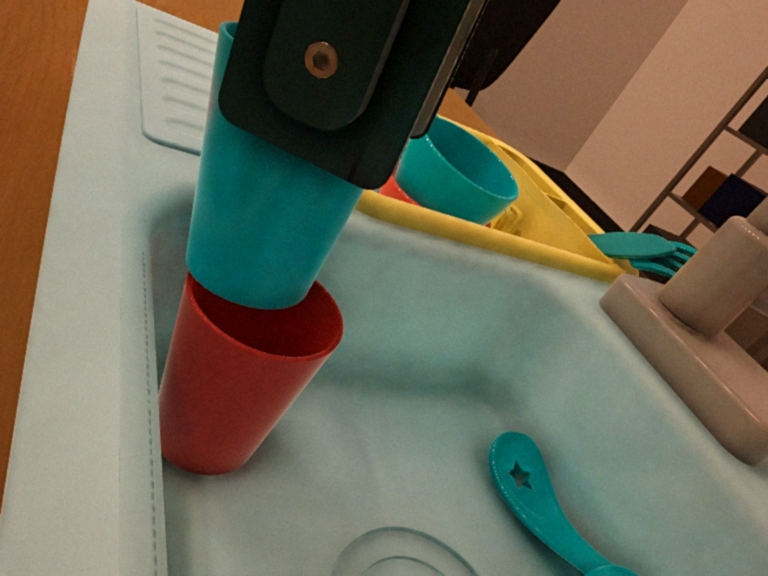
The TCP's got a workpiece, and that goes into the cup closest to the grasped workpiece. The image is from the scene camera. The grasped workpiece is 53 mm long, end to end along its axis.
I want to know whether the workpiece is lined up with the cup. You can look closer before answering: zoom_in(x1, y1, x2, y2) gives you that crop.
zoom_in(130, 50, 460, 380)
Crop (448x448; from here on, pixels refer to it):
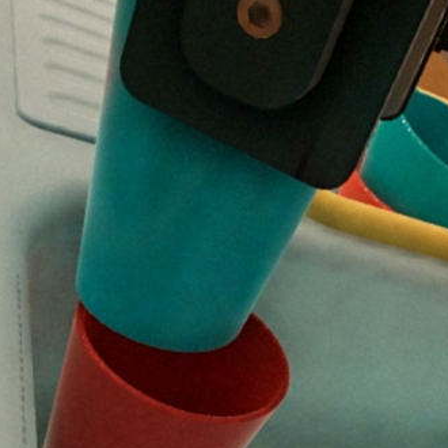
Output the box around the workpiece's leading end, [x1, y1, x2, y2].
[74, 255, 241, 353]
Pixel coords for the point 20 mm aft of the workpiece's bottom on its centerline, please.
(193, 207)
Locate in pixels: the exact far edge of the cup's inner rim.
(211, 288)
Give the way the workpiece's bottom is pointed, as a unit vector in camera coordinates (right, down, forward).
[-0.39, 0.80, 0.45]
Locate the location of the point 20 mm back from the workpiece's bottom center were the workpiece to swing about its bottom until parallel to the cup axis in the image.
(201, 213)
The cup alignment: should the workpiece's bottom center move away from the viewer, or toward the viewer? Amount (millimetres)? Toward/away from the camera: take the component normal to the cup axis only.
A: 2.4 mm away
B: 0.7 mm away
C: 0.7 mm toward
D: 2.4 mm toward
D
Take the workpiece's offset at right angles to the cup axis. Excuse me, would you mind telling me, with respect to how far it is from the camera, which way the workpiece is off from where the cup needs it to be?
Too far from the camera
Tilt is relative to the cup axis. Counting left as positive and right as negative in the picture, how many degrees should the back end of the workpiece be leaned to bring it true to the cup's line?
-5°
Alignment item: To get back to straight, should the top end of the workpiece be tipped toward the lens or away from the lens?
The top end should be tipped 3° toward the lens.
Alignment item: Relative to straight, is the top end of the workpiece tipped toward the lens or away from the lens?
The top end is tipped 3° away from the lens.
